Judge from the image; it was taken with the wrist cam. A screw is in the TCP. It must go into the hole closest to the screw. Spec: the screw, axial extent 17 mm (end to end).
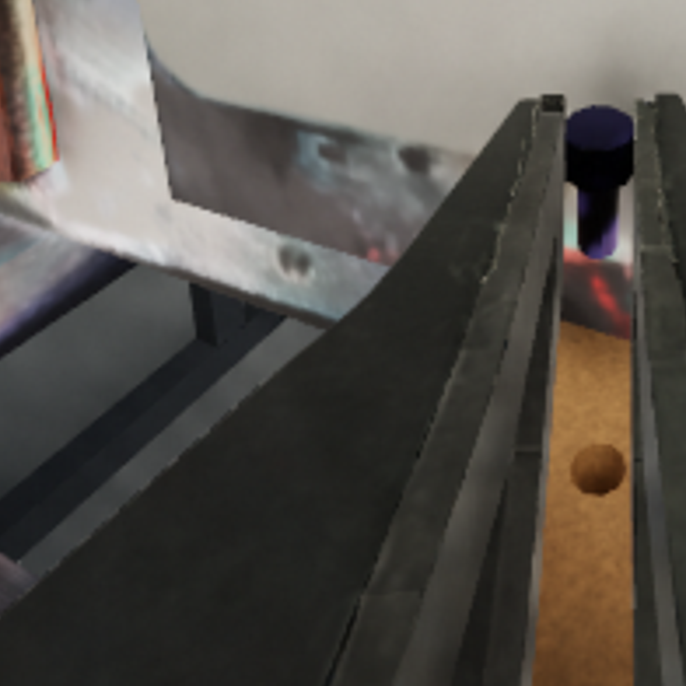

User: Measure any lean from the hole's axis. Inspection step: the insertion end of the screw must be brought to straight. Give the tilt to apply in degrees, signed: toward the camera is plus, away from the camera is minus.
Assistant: 5°

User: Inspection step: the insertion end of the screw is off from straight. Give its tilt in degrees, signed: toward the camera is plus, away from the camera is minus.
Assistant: -5°

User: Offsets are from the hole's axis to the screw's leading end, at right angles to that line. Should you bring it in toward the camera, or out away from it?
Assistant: In toward the camera

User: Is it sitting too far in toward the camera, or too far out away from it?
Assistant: Too far out away from it

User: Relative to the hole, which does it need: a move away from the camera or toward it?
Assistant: toward
